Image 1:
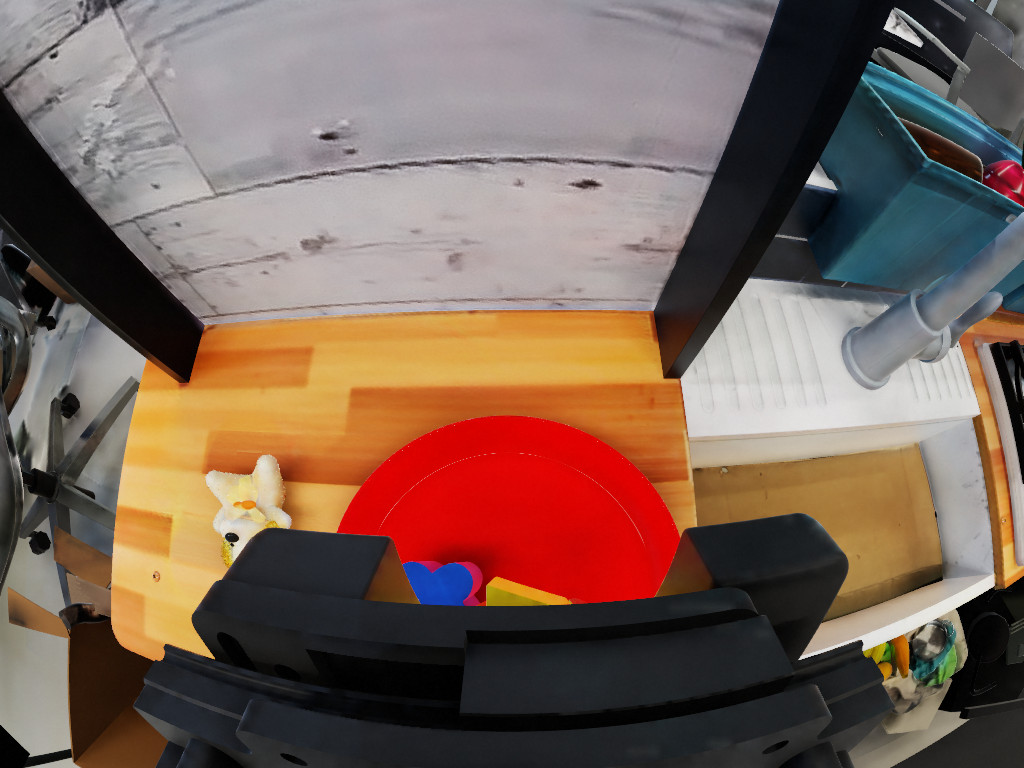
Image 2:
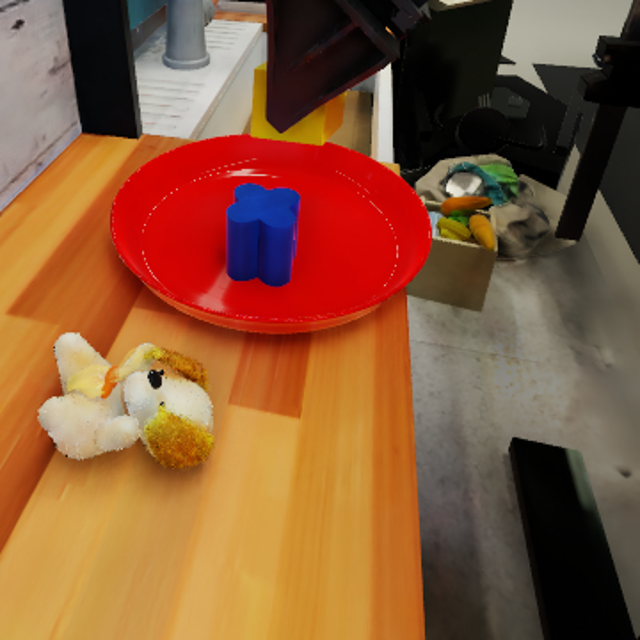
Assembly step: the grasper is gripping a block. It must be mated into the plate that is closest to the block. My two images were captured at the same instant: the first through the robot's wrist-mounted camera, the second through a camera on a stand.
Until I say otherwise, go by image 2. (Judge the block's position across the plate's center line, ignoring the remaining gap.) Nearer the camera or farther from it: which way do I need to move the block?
Nearer the camera.
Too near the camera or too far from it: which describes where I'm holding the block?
Too far from it.
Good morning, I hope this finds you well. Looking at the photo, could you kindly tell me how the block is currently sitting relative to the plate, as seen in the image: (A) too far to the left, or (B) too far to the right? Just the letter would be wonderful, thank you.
B
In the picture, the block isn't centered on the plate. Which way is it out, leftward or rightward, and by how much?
Rightward, 13.6 mm
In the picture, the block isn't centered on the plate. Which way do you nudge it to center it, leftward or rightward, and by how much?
Leftward, 13.6 mm
